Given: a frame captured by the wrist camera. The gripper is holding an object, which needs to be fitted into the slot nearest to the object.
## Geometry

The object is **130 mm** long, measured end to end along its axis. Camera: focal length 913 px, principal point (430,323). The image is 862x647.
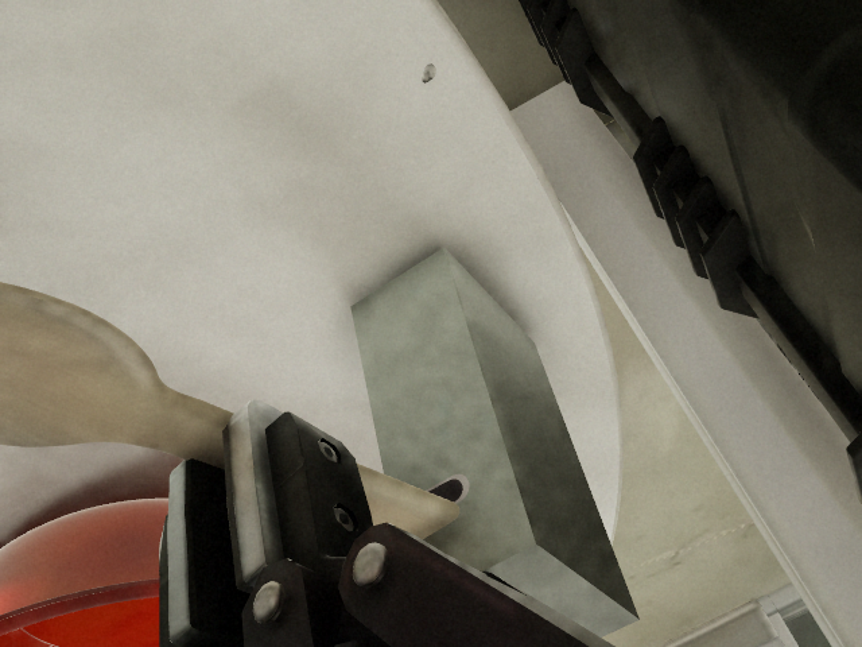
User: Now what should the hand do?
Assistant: Tilt the object's rear end 8° up in the image, pivoting on its leading end. Shift the object 4 mm up in the image and 5 mm farther from the camera. Then push it straight in.

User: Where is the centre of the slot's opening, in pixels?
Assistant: (435,499)

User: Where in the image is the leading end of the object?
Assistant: (437,522)

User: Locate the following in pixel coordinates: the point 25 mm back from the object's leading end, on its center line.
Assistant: (366,497)

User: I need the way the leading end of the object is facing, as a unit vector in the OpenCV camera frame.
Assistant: [0.59, 0.37, 0.71]

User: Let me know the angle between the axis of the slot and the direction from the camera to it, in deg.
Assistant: 40

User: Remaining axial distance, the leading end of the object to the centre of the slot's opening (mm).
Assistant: 1 mm

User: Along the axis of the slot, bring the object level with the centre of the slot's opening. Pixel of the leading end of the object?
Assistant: (440,524)

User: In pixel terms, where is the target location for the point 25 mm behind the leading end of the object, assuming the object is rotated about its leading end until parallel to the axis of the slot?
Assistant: (374,480)
